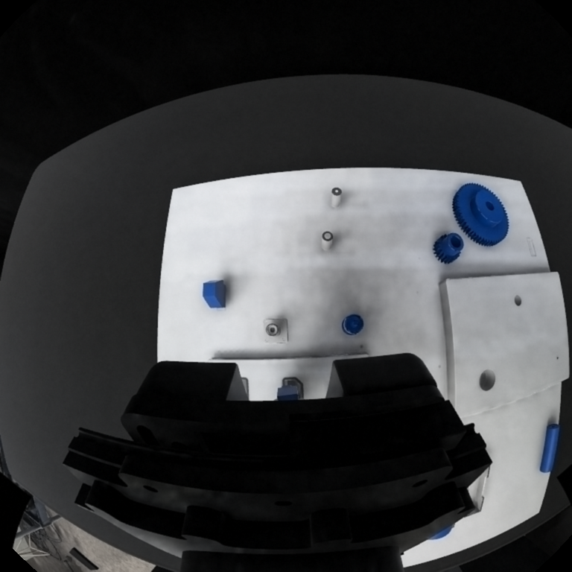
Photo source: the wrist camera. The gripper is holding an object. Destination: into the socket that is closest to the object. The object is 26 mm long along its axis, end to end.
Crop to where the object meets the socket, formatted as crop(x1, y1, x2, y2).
crop(250, 340, 350, 440)
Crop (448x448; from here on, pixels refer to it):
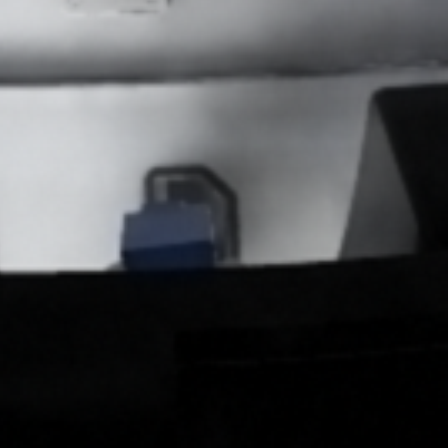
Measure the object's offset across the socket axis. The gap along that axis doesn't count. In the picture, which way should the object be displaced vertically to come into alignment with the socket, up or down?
Up
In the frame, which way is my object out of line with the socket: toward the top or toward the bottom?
bottom
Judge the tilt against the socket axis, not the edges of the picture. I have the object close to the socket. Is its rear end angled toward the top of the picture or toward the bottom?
Bottom
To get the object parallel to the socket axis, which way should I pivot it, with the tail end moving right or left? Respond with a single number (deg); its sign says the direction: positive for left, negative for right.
6
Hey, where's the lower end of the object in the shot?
(175, 250)
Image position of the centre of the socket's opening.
(190, 238)
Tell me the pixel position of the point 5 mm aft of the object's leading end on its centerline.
(175, 262)
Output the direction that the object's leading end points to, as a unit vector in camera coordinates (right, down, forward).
[0.00, 0.07, 1.00]
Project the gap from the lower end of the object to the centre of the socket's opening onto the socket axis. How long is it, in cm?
Can't tell exactly from nearly end-on: roughly 0.00 to 1.60 cm. A look from the side would help.
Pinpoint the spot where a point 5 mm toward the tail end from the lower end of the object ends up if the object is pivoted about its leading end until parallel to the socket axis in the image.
(172, 256)
